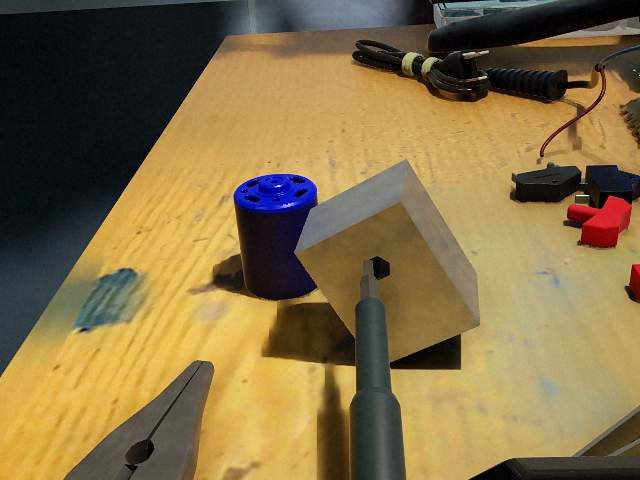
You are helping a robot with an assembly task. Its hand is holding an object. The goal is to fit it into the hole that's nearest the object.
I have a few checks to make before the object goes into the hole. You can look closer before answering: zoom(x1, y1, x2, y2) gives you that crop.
zoom(310, 210, 440, 340)
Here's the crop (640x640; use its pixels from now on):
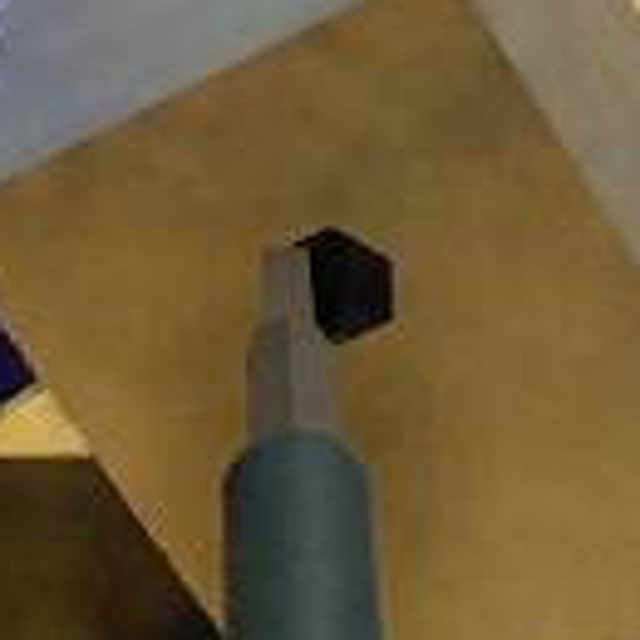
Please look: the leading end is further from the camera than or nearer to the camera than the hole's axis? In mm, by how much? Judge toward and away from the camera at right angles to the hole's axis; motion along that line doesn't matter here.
3 mm nearer
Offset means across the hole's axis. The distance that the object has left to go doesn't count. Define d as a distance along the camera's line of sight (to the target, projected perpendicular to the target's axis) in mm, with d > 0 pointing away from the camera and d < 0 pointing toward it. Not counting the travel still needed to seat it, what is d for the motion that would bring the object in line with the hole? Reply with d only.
3
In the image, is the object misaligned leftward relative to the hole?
Yes
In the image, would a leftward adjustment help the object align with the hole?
No
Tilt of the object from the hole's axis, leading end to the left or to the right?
Left
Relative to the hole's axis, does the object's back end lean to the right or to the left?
Right
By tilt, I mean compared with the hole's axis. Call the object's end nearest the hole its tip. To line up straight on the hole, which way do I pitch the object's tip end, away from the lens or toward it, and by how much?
Away from the lens, 7°
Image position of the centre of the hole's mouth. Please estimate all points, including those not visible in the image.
(332, 287)
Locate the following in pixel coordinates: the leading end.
(284, 250)
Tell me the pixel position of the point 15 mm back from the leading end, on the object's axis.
(293, 444)
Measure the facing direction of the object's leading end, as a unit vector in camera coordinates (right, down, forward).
[0.02, -0.60, 0.80]
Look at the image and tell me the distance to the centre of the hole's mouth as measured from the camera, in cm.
19.0 cm
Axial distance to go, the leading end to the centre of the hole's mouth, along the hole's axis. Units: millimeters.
2 mm
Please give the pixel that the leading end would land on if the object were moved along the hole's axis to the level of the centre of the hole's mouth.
(288, 229)
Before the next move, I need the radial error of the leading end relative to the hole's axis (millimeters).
4
